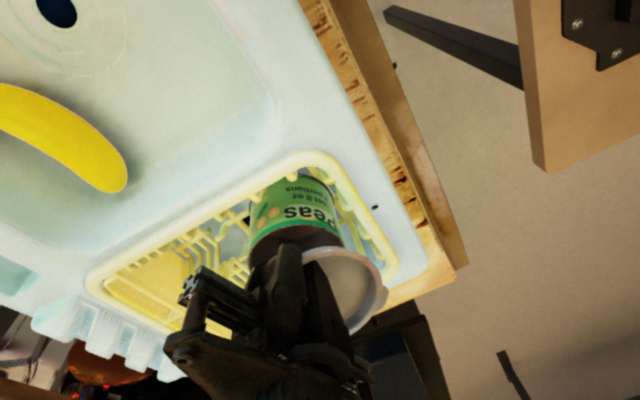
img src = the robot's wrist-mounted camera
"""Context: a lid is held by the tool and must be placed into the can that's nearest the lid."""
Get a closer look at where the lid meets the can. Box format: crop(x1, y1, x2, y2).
crop(190, 150, 440, 400)
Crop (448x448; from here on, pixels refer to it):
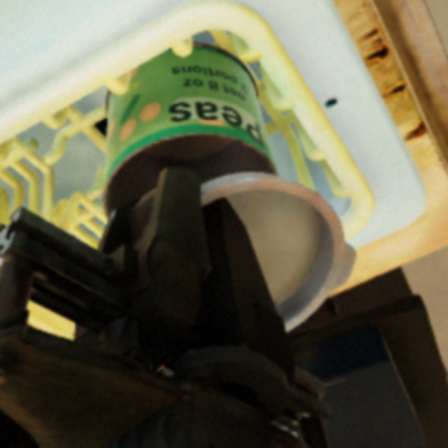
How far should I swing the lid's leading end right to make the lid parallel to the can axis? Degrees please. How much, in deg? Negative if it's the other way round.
7.7
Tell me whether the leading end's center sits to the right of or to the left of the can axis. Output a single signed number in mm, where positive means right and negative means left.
12.3
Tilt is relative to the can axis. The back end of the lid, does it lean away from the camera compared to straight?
No
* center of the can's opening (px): [193, 199]
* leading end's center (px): [236, 250]
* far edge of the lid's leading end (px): [247, 315]
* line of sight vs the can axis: 48.7°
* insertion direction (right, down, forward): [-0.14, -0.60, 0.79]
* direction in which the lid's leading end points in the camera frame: [-0.25, -0.40, 0.88]
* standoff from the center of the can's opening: 26.6 mm
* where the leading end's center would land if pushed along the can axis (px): [226, 188]
